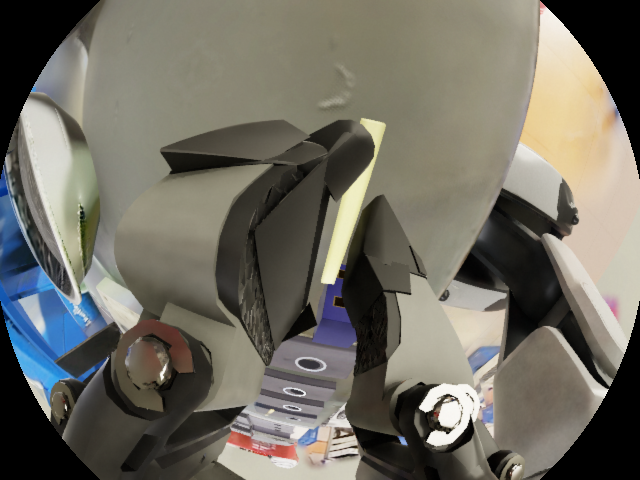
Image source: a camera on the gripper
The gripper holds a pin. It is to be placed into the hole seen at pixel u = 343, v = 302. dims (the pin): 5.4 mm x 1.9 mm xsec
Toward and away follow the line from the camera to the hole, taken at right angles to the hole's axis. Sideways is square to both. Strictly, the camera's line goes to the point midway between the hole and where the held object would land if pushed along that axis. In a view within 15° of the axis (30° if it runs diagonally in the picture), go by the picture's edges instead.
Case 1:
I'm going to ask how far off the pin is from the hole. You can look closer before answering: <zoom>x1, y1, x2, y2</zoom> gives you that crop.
<zoom>270, 220, 370, 320</zoom>
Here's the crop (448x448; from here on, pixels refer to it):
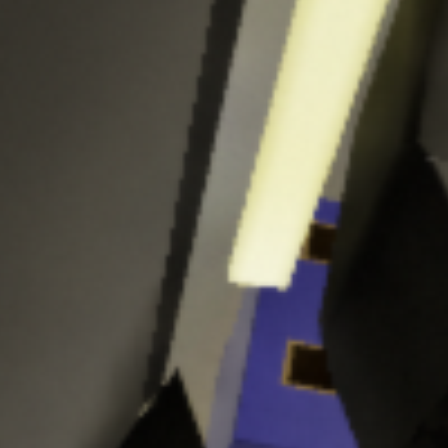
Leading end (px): [258, 276]
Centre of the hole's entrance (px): [330, 370]
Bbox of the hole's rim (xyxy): [287, 343, 371, 397]
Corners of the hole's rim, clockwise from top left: [293, 343], [371, 358], [367, 397], [287, 382]
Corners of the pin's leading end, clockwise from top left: [230, 264], [286, 270], [286, 288], [229, 281]
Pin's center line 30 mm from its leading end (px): [323, 59]
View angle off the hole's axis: 27°
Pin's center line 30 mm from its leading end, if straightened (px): [324, 68]
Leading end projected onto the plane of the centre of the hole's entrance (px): [254, 288]
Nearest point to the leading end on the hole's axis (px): [336, 359]
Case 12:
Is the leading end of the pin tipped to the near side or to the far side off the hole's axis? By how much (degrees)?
Near side, 1°
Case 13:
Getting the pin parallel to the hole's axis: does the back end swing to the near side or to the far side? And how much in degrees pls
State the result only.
Near side, 1°
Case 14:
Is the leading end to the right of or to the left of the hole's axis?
Left
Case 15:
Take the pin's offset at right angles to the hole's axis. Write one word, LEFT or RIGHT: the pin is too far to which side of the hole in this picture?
LEFT
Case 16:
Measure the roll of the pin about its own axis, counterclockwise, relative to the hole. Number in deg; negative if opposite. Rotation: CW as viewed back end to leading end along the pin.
6
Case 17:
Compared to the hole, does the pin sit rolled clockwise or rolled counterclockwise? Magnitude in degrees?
Counterclockwise, 6°
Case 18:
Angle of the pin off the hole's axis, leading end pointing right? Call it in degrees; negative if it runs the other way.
1
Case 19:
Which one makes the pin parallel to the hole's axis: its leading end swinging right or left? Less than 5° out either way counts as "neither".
neither
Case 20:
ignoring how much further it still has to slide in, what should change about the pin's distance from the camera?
make it closer
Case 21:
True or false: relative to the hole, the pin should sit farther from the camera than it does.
False
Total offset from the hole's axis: 10.9 mm
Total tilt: 2°
